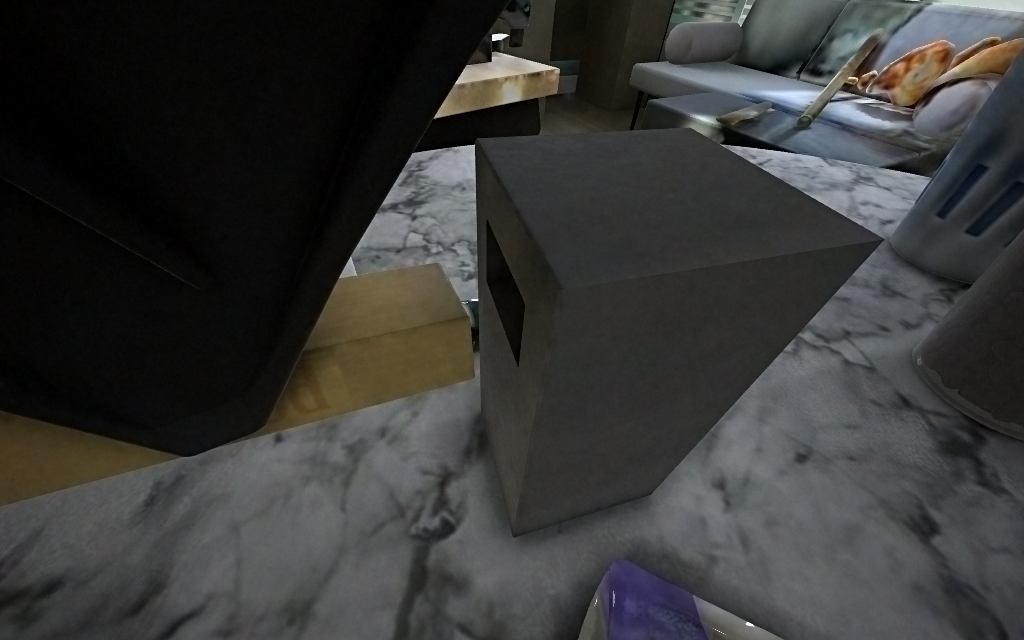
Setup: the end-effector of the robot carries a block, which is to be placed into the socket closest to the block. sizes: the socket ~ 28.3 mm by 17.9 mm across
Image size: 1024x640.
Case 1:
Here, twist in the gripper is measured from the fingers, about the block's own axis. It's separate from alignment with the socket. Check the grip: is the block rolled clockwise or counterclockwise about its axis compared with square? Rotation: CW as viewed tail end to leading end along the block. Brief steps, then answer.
Across its leading end, its midline runs from (453, 285) to (459, 343)
Square in the fingers, that would run from (455, 289) to (457, 339)
So it's rolled about 12° counterclockwise
Answer: counterclockwise

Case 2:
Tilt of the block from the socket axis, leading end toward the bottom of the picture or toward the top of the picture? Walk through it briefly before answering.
Leading end at (456, 315)
20 mm back along its center line: (355, 337)
If it were straight, that would be at (356, 332)
The difference has a component of 4.6 px toward the bottom of the picture
At about 5.1 px/mm, that's 4.6 / 5.1 = 0.9 mm
Its tail end leans asin(0.9 / 20) = 3° that way, so its leading end points toward the top of the picture
Answer: up

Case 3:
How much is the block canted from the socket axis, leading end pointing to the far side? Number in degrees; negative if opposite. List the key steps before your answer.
Leading end at (456, 315)
20 mm back along its center line: (355, 337)
If it were straight, that would be at (356, 332)
The difference has a component of 1.7 px to the near side
At about 1.0 px/mm, that's 1.7 / 1.0 = 1.7 mm
Its tail end leans asin(1.7 / 20) = 5° that way, so its leading end points to the far side
Answer: 5

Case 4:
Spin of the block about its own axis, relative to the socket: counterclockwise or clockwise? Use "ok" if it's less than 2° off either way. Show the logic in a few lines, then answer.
Across its leading end, its midline runs from (453, 285) to (459, 343)
Matched to the socket, that would run from (455, 289) to (457, 339)
So it's rolled about 13° counterclockwise
Answer: counterclockwise

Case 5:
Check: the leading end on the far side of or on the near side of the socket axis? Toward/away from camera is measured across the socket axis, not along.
far side

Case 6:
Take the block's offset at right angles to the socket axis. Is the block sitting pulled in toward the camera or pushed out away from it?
Pushed out away from the camera, 2.5 mm.

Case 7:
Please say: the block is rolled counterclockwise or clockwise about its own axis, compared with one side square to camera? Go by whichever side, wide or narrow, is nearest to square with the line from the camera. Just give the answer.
clockwise

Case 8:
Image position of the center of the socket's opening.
(501, 290)

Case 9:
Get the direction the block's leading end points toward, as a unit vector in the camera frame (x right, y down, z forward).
[0.93, -0.21, 0.31]

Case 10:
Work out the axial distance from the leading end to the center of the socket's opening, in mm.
10.0 mm

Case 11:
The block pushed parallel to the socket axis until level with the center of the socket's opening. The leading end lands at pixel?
(502, 308)
